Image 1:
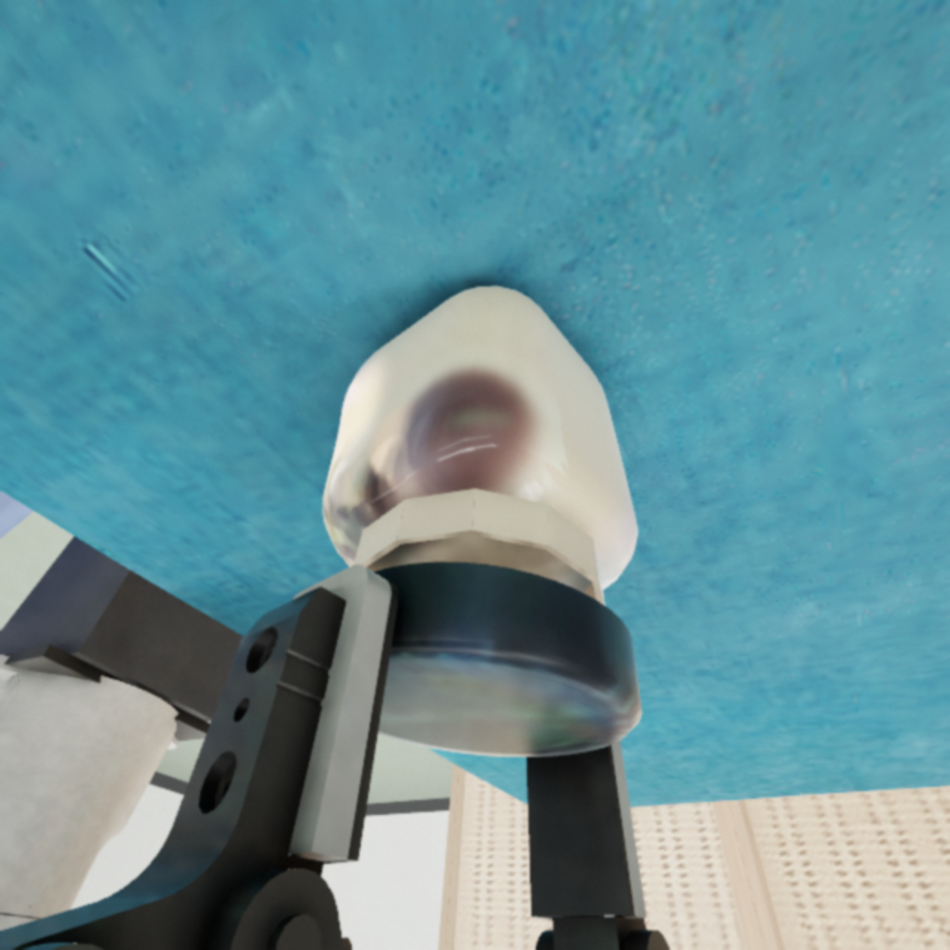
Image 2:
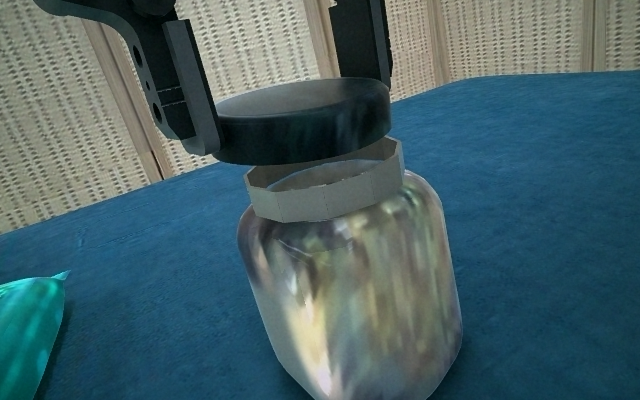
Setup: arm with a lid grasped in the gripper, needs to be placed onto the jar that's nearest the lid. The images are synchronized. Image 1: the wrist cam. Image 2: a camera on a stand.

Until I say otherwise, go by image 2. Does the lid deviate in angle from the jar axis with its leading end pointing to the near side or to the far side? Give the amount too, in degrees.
Far side, 3°

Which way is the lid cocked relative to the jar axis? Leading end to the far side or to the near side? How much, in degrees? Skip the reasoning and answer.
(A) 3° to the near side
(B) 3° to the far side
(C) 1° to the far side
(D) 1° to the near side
B
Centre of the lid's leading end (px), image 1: (471, 645)
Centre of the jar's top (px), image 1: (475, 612)
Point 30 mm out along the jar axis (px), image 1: (466, 748)
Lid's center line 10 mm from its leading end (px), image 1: (465, 692)
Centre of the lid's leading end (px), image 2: (300, 133)
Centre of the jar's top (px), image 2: (320, 158)
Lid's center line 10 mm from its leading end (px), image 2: (295, 107)
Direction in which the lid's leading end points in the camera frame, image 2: [0.15, 0.89, 0.42]
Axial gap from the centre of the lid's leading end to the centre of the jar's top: 11.0 mm
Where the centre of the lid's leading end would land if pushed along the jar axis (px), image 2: (307, 161)
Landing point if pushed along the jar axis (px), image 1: (474, 600)
